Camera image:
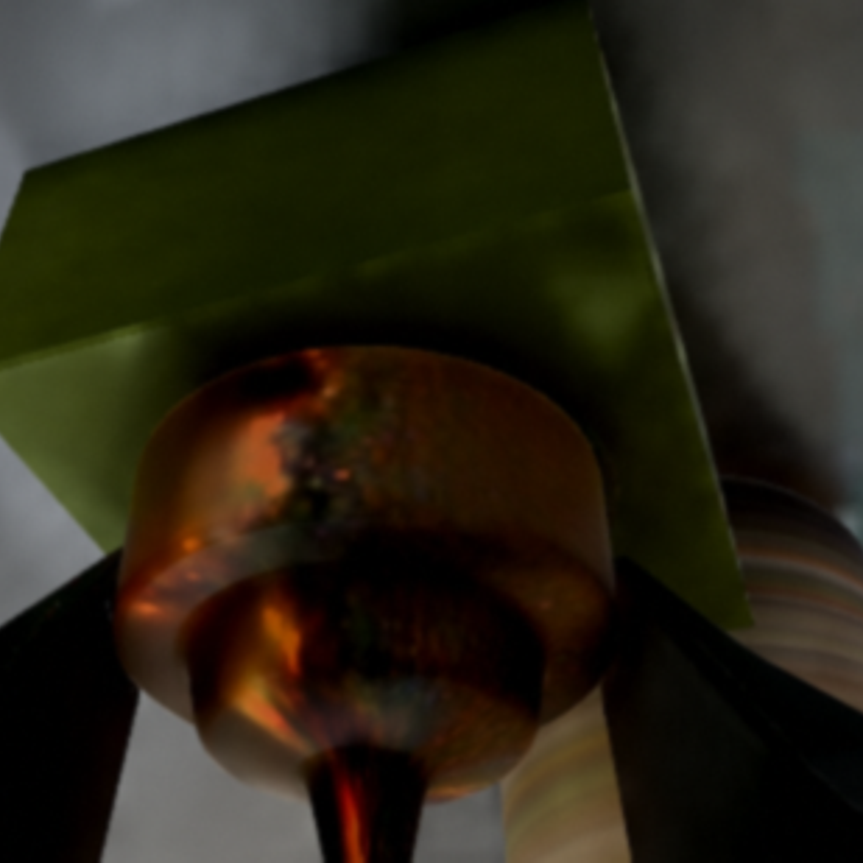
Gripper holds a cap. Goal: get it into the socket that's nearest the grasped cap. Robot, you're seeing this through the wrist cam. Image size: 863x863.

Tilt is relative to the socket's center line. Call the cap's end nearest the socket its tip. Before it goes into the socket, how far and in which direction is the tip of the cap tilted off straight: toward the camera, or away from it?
2.0° toward the camera
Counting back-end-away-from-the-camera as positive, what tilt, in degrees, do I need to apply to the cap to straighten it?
-2.0 degrees
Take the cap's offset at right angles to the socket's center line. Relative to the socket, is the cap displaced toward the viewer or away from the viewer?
Toward the viewer
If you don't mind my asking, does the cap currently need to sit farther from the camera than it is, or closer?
farther
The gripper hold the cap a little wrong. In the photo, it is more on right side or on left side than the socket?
Left side
